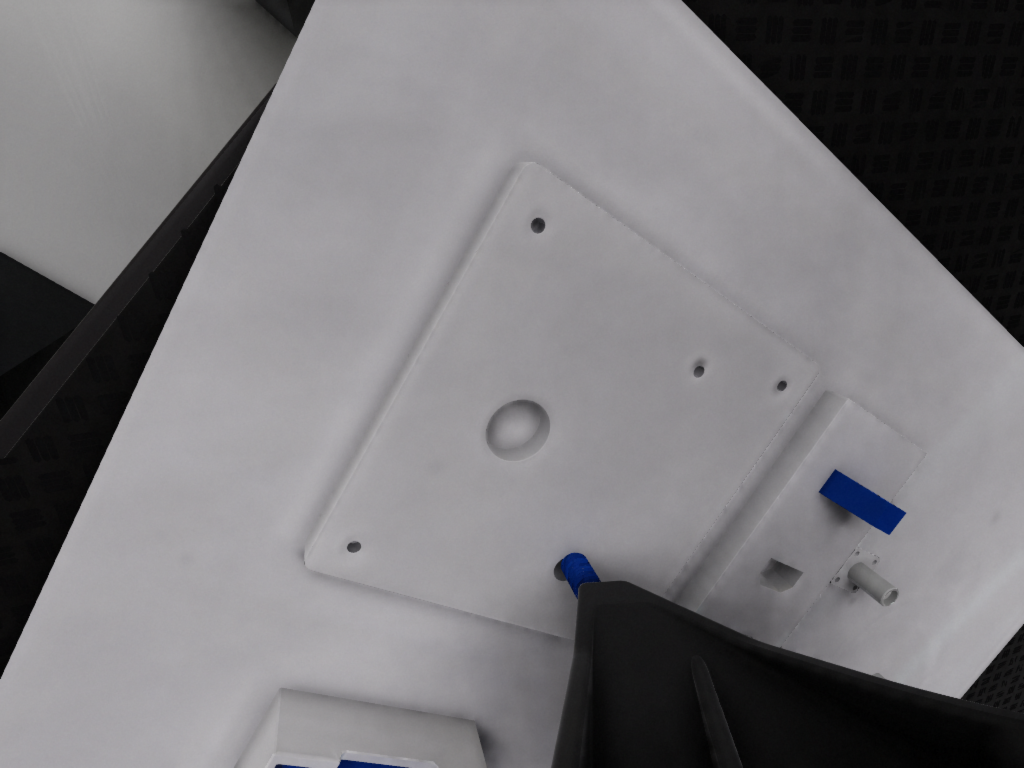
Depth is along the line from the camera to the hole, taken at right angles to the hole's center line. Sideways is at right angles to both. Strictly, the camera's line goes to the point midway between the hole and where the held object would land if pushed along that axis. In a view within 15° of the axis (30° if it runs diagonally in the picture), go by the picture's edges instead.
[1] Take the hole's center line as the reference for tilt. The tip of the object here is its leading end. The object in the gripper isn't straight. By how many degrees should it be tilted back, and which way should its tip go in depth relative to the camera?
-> 7.8°, tip toward the camera
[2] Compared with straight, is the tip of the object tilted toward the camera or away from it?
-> The tip is tilted 7.8° away from the camera.
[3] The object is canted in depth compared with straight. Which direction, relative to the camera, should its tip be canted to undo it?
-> Toward the camera
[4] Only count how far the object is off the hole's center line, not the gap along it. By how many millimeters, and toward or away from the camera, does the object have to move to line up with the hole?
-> 2.1 mm away from the camera.
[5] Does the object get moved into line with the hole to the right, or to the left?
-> left
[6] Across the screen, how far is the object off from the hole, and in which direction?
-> 2.4 mm to the right
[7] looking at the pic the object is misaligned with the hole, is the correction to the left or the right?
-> to the left
